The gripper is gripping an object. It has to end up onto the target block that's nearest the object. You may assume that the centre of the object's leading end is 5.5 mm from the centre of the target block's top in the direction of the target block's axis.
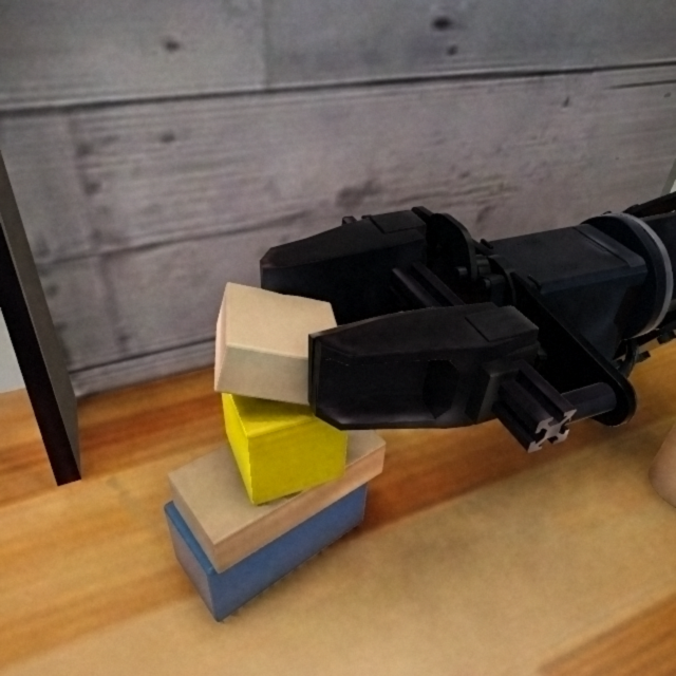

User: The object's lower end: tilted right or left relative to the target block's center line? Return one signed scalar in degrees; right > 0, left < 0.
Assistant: -16
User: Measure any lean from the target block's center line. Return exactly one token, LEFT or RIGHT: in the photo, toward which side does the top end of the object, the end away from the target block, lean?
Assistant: RIGHT
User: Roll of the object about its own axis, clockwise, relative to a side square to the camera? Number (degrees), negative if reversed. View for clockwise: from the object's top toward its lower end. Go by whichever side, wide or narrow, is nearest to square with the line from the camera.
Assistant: -13
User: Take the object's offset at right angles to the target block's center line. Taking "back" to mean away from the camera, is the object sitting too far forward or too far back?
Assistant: too far back
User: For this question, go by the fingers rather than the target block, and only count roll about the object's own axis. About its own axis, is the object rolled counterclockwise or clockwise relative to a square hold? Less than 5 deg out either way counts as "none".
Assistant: clockwise
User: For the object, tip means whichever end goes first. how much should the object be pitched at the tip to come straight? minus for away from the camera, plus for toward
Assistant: -5°
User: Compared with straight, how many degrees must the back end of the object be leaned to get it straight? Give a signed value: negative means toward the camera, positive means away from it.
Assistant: -5°
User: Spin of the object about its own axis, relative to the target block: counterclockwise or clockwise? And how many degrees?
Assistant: 15 deg clockwise
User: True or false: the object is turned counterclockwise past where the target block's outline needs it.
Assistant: False
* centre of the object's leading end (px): [270, 365]
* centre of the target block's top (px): [281, 383]
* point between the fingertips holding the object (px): [284, 334]
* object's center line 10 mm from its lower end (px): [280, 333]
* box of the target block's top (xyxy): [216, 339, 351, 436]
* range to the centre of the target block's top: 15.1 cm
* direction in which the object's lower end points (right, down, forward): [-0.30, 0.82, 0.49]
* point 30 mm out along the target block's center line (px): [278, 288]
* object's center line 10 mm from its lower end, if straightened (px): [269, 335]
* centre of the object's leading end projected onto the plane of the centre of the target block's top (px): [271, 380]
